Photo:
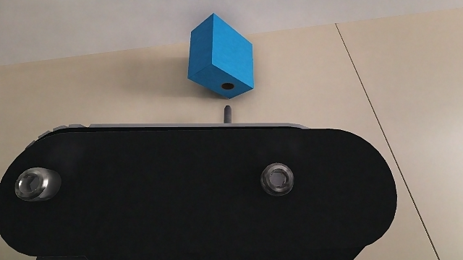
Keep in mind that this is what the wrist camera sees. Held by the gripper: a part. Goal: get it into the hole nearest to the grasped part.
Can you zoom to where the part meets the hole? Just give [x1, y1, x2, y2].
[150, 60, 250, 160]
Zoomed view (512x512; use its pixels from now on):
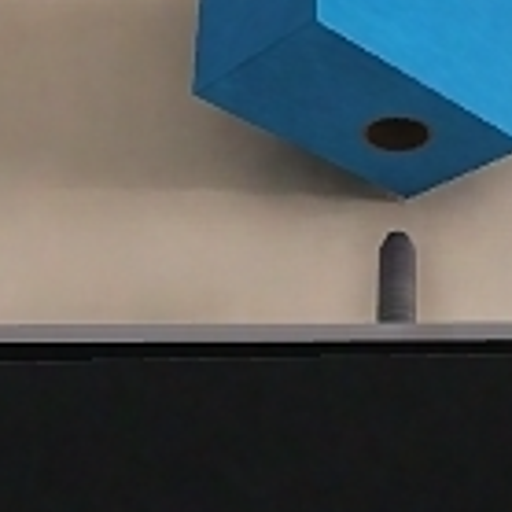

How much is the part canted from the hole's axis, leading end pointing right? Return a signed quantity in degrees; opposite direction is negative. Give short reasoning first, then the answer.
Leading end at (397, 237)
10 mm back along its center line: (397, 275)
If it were straight, that would be at (397, 281)
The difference has a component of 0.2 px left
At about 4.83 px/mm, that's 0.2 / 4.83 = 0.0 mm
Its rear end leans asin(0.0 / 10) = 0° that way
=> 0

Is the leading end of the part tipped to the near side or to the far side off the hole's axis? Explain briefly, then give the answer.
If it were straight, the part would be seen about 65° from end-on
It's seen about 51° from end-on
Its rear end leans 65 - 51 = 14° to the near side, so its leading end points to the far side
=> far side

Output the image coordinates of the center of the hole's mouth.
(397, 134)

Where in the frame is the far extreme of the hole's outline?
(397, 150)

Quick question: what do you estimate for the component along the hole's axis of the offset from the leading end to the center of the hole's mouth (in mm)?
22.9

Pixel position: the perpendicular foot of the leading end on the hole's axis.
(396, 231)

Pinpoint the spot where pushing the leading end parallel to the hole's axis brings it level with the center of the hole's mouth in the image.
(398, 141)
